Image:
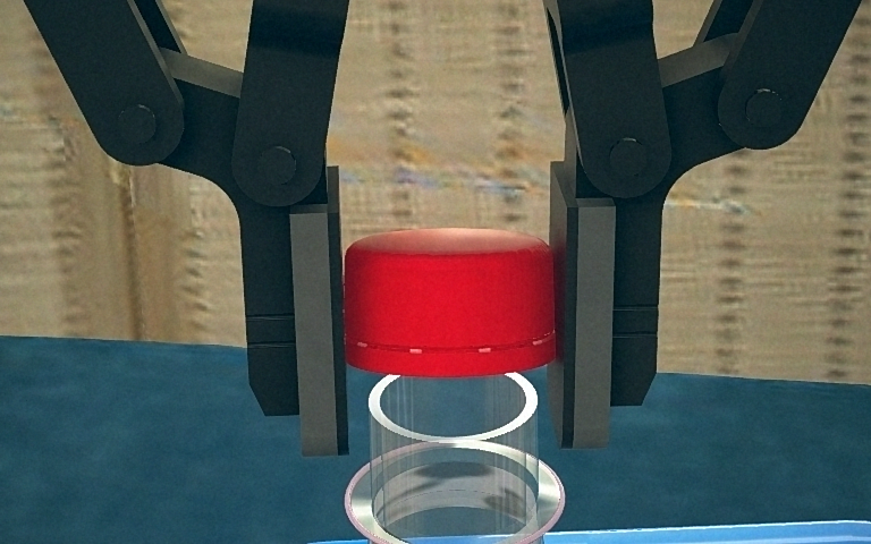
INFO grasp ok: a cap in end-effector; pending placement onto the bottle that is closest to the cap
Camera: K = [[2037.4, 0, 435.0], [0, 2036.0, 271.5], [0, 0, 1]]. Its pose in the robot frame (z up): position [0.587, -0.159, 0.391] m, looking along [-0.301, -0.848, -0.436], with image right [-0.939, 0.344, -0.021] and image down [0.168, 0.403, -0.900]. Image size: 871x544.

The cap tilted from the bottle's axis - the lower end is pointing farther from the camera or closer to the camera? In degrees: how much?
closer, 18°

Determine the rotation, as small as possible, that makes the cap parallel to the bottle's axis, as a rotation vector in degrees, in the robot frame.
[-16, 6, 0]

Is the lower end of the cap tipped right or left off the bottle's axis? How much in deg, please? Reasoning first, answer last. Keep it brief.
Lower end at x=449, y=357
10 mm back along its center line: x=448, y=288
If it were straight, that would be at x=448, y=295
The difference has a component of 0.6 px right
At about 6.99 px/mm, that's 0.6 / 6.99 = 0.1 mm
Its back end leans asin(0.1 / 10) = 1° that way, so its lower end points left
Final answer: left, 1°

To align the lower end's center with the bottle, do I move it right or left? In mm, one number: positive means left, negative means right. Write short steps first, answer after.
Lower end at x=449, y=357, bottle at x=452, y=399
Gap along the axis ≈ 7.7 mm
Pushed straight on, it lands at x=450, y=403
Its miss has a component of 2.4 px left
Scale that way ≈ 6.83 px/mm
Offset = 2.4 / 6.83 = 0.4 mm
Final answer: -0.4

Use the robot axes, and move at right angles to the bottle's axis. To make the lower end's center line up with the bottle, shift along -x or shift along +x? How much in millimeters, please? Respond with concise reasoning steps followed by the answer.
Move right ≈ 0.3 mm, along [-0.94, 0.34, 0.00]
Move farther from the camera ≈ 1.2 mm, along [-0.34, -0.94, 0.00]
x: 0.3 × -0.94 + 1.2 × -0.34 = -0.7 mm
Final answer: -x, 0.7 mm

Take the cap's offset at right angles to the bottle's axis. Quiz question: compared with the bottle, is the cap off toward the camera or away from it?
Toward it

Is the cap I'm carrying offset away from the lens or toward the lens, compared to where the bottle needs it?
It's offset toward the lens.
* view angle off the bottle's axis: 61°
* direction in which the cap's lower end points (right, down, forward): [0.01, 0.99, 0.14]
